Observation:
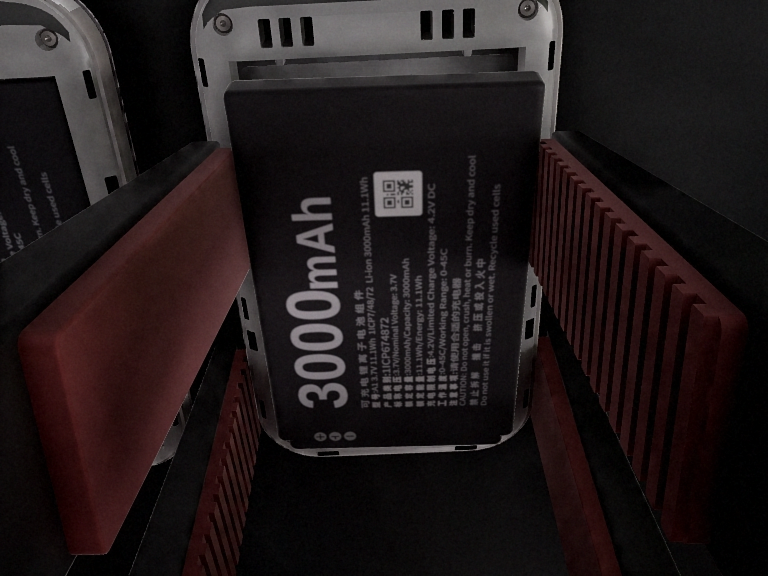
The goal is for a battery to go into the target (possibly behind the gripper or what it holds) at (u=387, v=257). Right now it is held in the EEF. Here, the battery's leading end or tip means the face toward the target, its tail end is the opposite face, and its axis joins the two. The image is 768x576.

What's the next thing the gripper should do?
Tilt the battery's tail end 2 deg towards the camera, pivoting on its leading end. Then guide it straight in.
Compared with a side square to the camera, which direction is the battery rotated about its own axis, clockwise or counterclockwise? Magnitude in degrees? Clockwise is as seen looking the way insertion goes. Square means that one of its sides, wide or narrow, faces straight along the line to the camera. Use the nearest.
1 deg counterclockwise
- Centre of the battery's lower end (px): (390, 277)
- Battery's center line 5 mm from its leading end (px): (390, 292)
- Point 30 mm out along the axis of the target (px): (390, 350)
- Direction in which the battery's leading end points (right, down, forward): [0.00, -0.56, 0.83]
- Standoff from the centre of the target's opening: 7.5 mm
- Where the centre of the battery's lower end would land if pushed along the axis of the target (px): (389, 257)
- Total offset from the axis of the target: 0.4 mm
